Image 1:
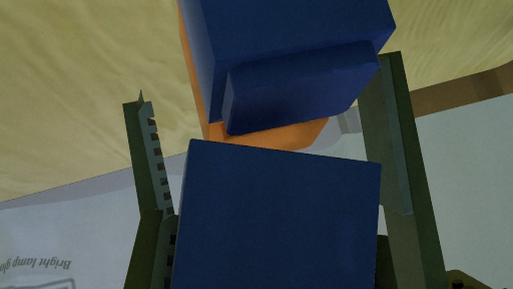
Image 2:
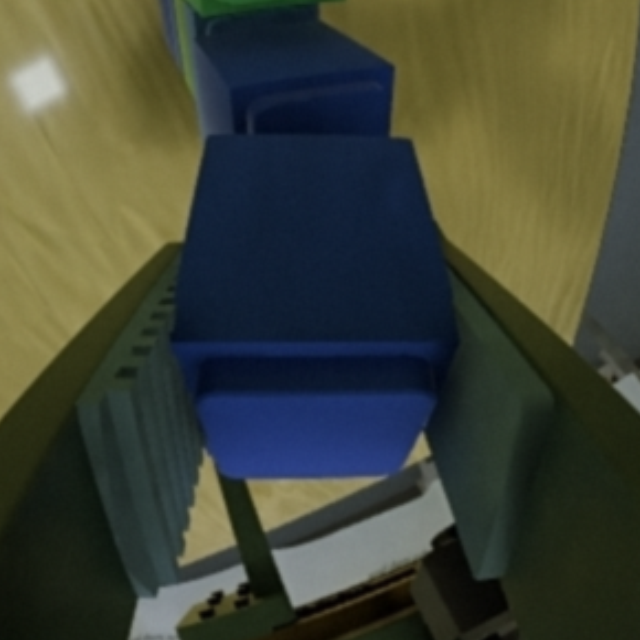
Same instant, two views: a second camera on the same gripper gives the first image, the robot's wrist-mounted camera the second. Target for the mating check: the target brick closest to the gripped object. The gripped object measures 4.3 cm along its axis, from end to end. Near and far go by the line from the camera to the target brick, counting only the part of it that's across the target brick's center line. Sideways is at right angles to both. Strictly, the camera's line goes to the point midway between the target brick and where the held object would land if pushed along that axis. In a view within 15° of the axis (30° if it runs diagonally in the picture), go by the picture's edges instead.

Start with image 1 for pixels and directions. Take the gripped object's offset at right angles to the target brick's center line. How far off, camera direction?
1.4 mm too far from the camera.
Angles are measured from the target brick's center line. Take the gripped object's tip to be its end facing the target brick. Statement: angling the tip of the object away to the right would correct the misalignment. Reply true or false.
false
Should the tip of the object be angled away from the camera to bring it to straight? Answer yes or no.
yes
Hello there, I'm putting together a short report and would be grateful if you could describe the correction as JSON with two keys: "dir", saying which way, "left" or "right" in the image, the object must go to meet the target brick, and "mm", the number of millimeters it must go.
{"dir": "right", "mm": 8.0}
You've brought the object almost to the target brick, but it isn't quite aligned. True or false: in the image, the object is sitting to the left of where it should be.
True
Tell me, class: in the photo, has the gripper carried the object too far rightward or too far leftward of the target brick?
It has carried it too far leftward.
